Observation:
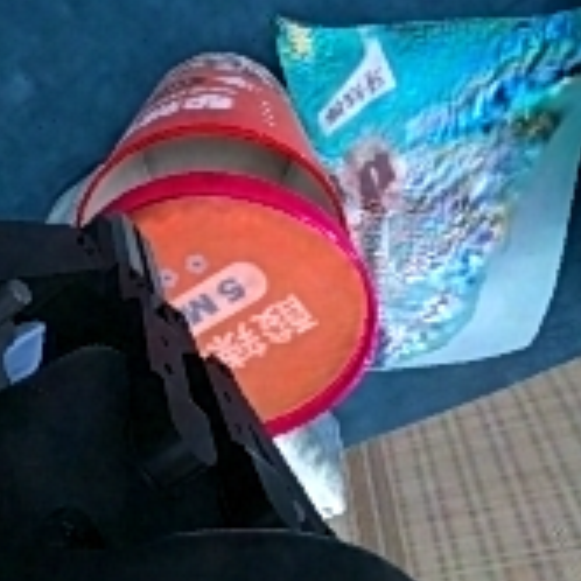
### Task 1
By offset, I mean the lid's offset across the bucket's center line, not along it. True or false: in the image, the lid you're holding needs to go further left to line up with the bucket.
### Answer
True
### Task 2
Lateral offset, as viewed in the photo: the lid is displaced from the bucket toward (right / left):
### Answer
Right
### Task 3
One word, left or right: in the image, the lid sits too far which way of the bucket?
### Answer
right
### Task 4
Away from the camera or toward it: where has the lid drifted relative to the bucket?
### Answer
Away from it
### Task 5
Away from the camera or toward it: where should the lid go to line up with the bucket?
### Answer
Toward it
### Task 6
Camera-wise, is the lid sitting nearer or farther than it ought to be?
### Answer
farther
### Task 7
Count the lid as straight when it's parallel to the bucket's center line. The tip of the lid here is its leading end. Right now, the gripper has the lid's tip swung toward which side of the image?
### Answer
Left
